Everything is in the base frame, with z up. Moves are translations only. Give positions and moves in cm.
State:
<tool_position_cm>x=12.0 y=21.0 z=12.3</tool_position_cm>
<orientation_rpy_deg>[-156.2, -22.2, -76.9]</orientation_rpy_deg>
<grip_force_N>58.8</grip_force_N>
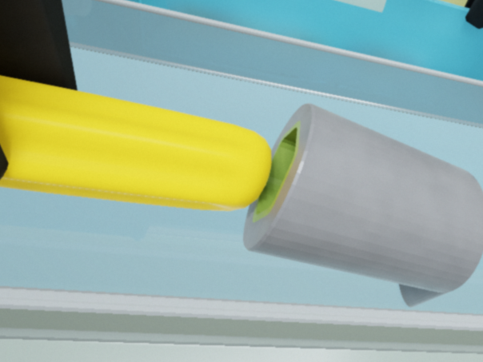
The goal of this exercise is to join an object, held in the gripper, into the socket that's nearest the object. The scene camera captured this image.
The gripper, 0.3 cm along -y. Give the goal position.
x=12.0 y=20.7 z=12.3
